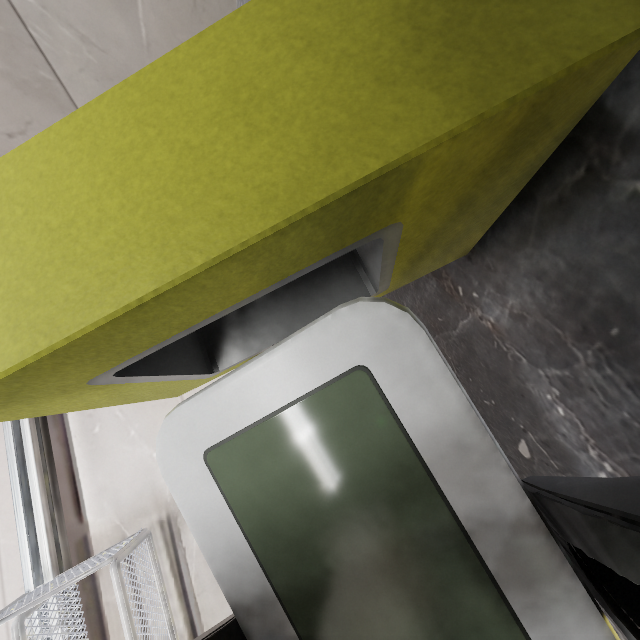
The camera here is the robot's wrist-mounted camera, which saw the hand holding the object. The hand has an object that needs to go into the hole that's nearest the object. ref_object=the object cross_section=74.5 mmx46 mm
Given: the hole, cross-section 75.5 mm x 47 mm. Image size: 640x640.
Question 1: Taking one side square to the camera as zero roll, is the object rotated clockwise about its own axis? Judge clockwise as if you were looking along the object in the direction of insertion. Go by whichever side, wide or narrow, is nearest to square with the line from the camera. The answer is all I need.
No

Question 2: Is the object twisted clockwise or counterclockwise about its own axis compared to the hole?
Counterclockwise

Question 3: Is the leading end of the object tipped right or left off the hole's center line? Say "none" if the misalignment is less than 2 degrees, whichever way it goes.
Left

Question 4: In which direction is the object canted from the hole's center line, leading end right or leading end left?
Left

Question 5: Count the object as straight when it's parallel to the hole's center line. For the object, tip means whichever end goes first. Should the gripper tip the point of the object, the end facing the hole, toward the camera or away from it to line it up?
Away from it

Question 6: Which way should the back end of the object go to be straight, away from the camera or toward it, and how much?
Toward the camera, 8.9 degrees.

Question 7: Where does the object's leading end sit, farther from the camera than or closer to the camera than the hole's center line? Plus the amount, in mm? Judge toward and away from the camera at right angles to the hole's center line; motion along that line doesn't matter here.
0 mm
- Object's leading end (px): (281, 346)
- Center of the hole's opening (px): (272, 325)
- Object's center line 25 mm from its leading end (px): (321, 417)
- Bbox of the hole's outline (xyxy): [104, 233, 384, 377]
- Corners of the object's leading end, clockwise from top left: (154, 417), (362, 290), (365, 299), (239, 375)
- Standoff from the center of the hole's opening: 7 mm
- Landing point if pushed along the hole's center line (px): (272, 325)
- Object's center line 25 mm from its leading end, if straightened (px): (313, 424)
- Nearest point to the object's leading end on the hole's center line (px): (281, 346)
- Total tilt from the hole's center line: 11.5 degrees
